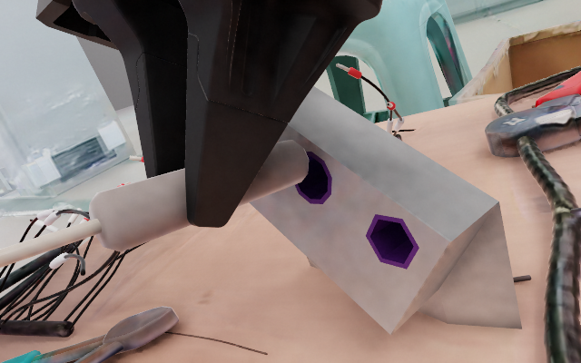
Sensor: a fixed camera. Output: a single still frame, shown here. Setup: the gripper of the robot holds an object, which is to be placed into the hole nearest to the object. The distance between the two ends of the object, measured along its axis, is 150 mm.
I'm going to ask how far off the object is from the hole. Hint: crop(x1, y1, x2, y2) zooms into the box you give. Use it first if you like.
crop(100, 30, 370, 300)
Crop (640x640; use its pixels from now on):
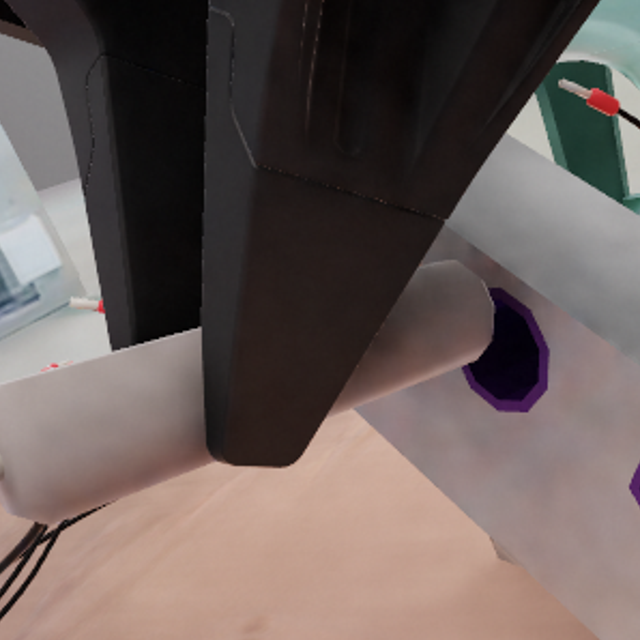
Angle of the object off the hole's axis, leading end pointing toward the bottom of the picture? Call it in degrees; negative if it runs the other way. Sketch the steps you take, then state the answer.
Leading end at (466, 307)
50 mm back along its center line: (187, 399)
If it were straight, that would be at (187, 408)
The difference has a component of 7.5 px toward the top of the picture
At about 7.97 px/mm, that's 7.5 / 7.97 = 0.9 mm
Its rear end leans asin(0.9 / 50) = 1° that way, so its leading end points toward the bottom of the picture
So: 1
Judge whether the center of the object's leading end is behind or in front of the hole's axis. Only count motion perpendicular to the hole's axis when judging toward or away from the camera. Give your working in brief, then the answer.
Leading end at (466, 307), hole at (499, 351)
Gap along the axis ≈ 5.9 mm
Pushed straight in, it lands at (491, 298)
Its miss has a component of 12.0 px toward the viewer
Scale that way ≈ 4.16 px/mm
Offset = 12.0 / 4.16 = 2.9 mm
So: in front
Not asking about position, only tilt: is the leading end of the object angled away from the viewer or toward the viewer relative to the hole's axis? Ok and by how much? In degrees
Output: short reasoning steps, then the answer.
If it were straight, the object would be seen about 48° from end-on
It's seen about 47° from end-on
Its rear end leans 48 - 47 = 1° toward the viewer, so its leading end points away from the viewer
So: away, 1 deg
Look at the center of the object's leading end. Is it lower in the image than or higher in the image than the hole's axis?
higher
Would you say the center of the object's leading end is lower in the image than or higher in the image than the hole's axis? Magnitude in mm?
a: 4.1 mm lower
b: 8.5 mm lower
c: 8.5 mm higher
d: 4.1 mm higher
c
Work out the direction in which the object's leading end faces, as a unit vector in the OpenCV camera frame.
[0.71, -0.27, 0.65]
